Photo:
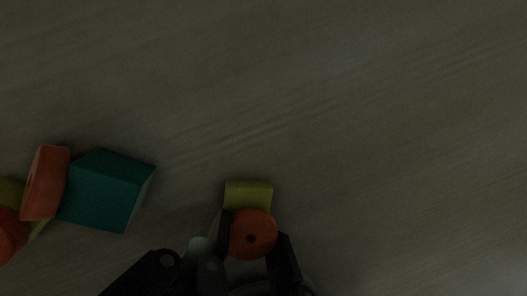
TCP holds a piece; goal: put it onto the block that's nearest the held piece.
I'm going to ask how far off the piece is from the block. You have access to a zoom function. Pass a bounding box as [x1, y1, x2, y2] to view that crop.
[200, 140, 340, 280]
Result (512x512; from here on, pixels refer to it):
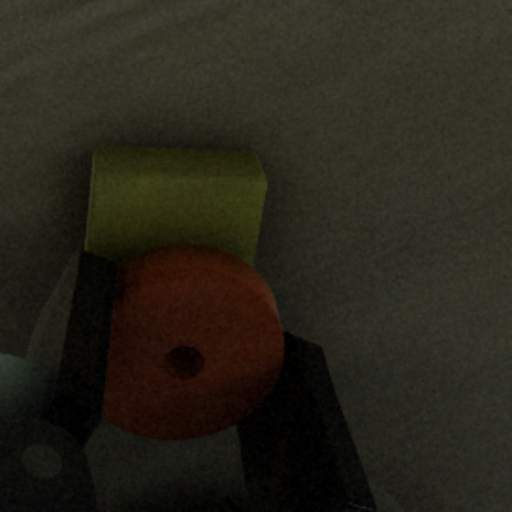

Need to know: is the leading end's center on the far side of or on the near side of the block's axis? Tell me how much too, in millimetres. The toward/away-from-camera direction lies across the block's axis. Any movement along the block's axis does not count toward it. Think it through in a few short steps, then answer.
Leading end at (180, 323), block at (174, 249)
Gap along the axis ≈ 1.4 mm
Pushed straight on, it lands at (179, 318)
Its miss has a component of 68.4 px to the far side
Scale that way ≈ 4.39 px/mm
Offset = 68.4 / 4.39 = 15.6 mm
Answer: 15.6 mm to the far side

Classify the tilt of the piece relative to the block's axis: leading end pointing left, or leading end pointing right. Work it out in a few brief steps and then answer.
Leading end at (180, 323)
10 mm back along its center line: (182, 363)
If it were straight, that would be at (186, 362)
The difference has a component of 4.3 px left
At about 5.74 px/mm, that's 4.3 / 5.74 = 0.7 mm
Its rear end leans asin(0.7 / 10) = 4° that way, so its leading end points right
Answer: Right

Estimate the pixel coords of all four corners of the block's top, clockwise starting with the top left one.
(93, 173), (270, 179), (246, 316), (80, 318)

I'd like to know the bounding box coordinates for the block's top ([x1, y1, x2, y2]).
[80, 173, 270, 318]

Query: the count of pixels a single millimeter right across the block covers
5.5

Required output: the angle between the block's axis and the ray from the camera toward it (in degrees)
36

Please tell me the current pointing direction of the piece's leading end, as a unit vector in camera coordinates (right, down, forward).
[-0.10, -0.33, 0.94]

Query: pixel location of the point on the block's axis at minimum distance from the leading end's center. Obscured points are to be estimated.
(175, 253)
